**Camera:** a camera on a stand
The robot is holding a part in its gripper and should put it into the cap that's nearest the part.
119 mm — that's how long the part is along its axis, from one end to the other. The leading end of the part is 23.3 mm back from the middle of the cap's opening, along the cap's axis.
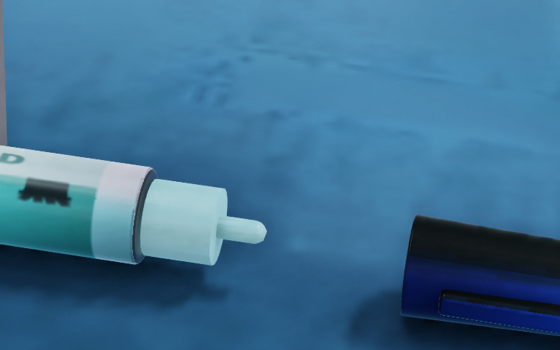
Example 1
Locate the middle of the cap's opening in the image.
(408, 264)
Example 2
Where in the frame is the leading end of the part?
(266, 234)
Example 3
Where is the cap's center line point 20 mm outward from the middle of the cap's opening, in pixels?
(285, 246)
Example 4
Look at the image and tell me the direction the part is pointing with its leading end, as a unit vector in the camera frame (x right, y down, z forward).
[0.99, 0.14, -0.09]
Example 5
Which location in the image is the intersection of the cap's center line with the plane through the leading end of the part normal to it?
(265, 243)
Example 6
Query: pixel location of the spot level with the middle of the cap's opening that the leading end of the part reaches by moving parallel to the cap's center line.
(409, 255)
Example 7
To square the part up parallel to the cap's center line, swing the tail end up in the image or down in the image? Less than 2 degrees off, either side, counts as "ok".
ok
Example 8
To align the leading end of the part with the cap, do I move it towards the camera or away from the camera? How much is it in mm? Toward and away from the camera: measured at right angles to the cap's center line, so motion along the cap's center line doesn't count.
Can't tell exactly from this view: somewhere between 2.0 mm towards and 10.0 mm away. A closer look or another angle would help.
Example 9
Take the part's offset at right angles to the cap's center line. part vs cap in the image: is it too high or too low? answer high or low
high
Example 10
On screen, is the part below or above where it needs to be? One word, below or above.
above
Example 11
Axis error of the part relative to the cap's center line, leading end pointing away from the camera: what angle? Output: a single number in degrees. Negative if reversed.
0
